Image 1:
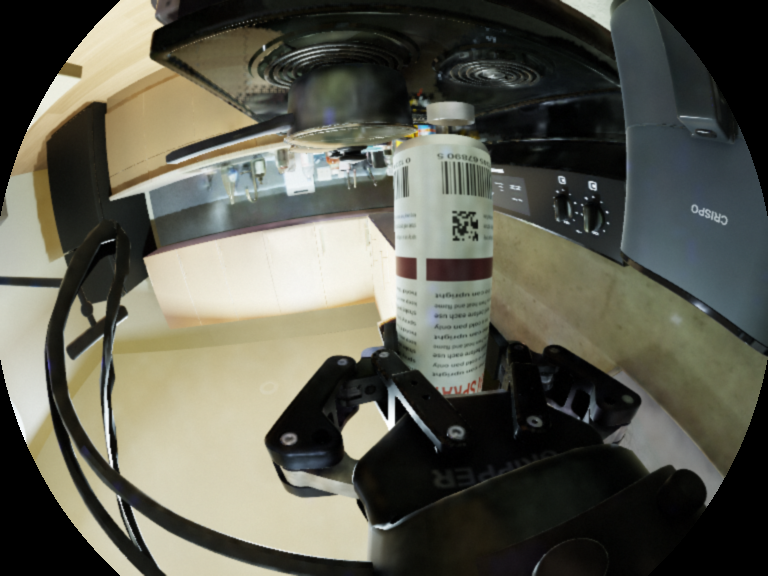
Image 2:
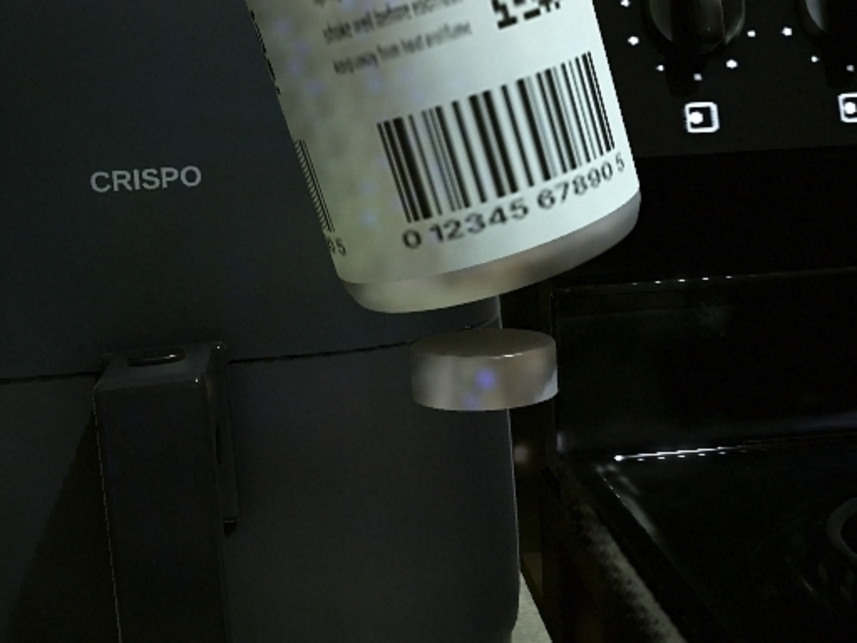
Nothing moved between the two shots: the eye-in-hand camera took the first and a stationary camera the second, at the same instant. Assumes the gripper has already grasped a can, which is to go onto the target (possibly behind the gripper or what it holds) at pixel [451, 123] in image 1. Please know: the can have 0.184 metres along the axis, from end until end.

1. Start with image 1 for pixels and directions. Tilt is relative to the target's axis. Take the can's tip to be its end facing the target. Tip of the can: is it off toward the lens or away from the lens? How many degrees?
Away from the lens, 15.0°

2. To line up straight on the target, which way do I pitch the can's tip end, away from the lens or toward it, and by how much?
Toward the lens, 15.0°
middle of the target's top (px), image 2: [482, 340]
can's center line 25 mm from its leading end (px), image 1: [443, 192]
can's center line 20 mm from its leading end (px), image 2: [462, 146]
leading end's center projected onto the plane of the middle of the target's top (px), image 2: [499, 345]
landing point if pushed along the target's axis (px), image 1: [439, 123]
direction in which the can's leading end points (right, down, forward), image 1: [-0.02, -0.98, -0.19]
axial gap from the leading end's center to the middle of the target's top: 15.2 mm
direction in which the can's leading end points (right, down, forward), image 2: [0.29, 0.92, 0.26]
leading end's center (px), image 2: [495, 258]

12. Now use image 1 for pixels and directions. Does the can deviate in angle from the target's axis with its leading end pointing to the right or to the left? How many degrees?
left, 1.2°

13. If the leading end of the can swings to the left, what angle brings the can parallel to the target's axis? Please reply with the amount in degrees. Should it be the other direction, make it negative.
-1.2
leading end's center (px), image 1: [441, 149]
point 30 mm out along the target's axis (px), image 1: [453, 175]
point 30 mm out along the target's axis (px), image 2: [473, 171]

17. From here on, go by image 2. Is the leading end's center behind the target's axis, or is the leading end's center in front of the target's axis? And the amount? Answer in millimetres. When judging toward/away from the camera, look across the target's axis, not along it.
in front, 5.3 mm

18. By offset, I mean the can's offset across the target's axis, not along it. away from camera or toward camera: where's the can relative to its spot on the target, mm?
toward camera, 5.3 mm
